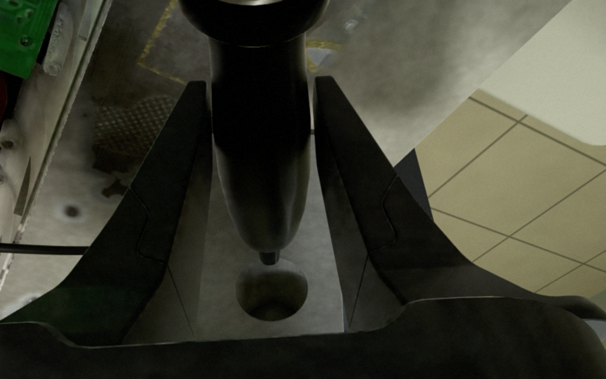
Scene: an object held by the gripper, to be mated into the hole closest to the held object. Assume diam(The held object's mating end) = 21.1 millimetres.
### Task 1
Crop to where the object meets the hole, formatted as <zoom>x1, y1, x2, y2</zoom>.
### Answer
<zoom>120, 10, 440, 330</zoom>
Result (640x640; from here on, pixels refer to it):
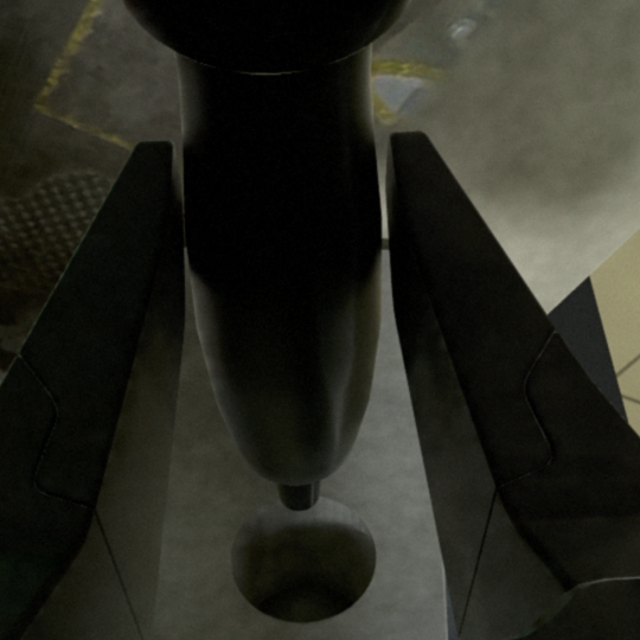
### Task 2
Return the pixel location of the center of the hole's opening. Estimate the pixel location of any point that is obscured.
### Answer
x=303, y=556
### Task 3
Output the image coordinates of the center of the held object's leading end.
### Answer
x=299, y=491
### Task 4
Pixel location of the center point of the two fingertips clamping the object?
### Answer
x=264, y=166
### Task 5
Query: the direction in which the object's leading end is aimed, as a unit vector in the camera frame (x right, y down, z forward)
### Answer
[-0.03, 0.47, 0.88]
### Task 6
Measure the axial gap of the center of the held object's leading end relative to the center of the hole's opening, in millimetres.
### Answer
19
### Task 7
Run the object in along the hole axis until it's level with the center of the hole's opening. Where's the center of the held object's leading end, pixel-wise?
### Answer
x=301, y=546
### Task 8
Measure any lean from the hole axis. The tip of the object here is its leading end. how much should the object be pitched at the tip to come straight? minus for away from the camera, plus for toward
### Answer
+11°
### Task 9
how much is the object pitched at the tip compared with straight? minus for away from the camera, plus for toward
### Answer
-11°
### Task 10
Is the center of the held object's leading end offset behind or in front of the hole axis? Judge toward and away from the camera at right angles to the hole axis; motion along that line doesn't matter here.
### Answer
Behind
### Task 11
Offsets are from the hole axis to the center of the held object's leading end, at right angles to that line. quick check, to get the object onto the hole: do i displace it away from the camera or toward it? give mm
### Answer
toward the camera, 2 mm
